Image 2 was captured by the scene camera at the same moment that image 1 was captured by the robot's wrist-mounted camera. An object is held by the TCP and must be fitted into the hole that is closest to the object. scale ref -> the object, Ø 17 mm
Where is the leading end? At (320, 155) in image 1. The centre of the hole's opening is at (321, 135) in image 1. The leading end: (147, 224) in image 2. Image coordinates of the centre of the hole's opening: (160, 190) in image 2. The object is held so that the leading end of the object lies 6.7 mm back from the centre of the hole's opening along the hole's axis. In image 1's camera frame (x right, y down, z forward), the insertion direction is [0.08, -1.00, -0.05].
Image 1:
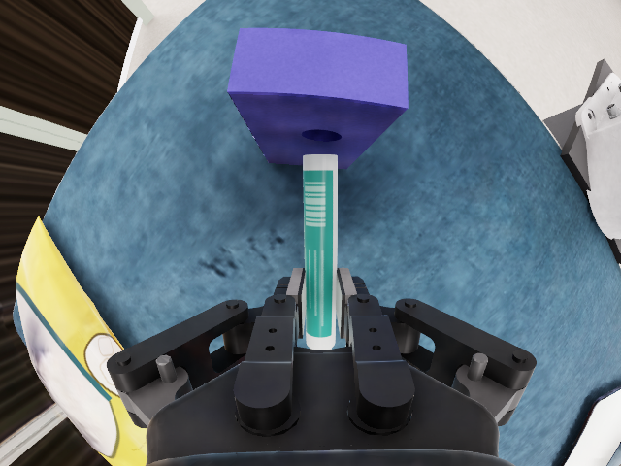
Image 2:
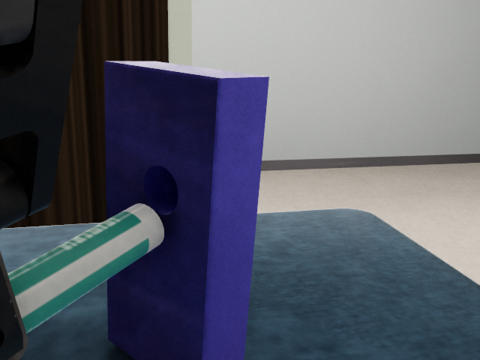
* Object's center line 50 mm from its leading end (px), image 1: (320, 254)
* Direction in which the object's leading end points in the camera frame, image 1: [-0.01, -0.98, -0.21]
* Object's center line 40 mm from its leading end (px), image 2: (52, 281)
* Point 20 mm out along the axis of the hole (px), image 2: (115, 202)
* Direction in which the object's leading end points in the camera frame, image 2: [0.55, -0.35, 0.76]
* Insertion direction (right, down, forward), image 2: [0.62, -0.19, 0.76]
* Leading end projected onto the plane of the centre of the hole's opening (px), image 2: (161, 220)
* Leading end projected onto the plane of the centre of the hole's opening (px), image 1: (321, 142)
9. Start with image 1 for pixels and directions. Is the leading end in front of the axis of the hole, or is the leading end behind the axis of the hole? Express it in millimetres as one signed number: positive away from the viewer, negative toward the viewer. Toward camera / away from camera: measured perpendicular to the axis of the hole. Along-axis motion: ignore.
11.5
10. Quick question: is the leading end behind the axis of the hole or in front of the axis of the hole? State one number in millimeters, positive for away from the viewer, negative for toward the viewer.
11.5
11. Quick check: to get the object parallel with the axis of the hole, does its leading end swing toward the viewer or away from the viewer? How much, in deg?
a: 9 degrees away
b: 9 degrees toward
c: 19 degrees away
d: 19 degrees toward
a
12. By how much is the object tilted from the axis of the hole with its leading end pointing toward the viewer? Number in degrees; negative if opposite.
9
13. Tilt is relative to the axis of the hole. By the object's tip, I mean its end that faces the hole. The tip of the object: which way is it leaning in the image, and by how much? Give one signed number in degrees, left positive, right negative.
5°
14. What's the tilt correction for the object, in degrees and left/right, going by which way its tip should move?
5° right
